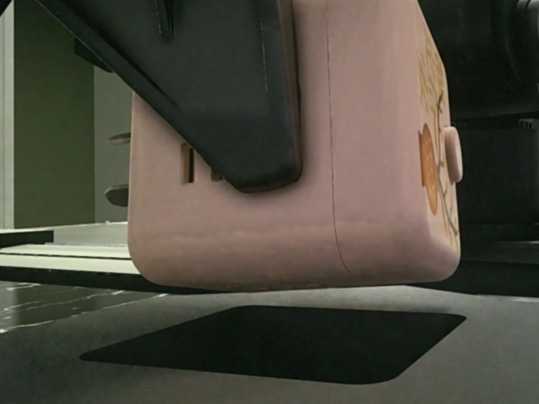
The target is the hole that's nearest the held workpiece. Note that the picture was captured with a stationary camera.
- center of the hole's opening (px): [293, 334]
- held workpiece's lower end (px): [313, 283]
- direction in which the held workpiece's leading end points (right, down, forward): [0.04, 0.97, -0.24]
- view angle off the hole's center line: 78°
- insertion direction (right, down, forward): [0.02, 1.00, -0.04]
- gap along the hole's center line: 9 mm
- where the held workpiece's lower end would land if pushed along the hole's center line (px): [314, 323]
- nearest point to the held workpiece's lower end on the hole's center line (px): [292, 290]
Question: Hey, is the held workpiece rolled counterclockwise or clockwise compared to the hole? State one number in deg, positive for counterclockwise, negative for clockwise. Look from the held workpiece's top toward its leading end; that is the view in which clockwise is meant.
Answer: +7
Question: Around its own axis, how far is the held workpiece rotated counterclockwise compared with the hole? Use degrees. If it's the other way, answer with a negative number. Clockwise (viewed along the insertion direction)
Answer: +7
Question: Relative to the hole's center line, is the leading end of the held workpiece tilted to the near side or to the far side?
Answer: near side
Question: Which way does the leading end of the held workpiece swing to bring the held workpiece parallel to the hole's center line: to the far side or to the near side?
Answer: far side
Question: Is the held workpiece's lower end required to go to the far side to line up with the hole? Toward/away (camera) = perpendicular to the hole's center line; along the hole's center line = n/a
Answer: no
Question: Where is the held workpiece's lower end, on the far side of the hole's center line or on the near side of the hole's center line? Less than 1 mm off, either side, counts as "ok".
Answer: far side
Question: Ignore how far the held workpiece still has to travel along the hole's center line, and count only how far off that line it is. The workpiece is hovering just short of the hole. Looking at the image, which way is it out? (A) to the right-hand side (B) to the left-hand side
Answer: A
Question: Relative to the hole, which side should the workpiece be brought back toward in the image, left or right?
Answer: Left
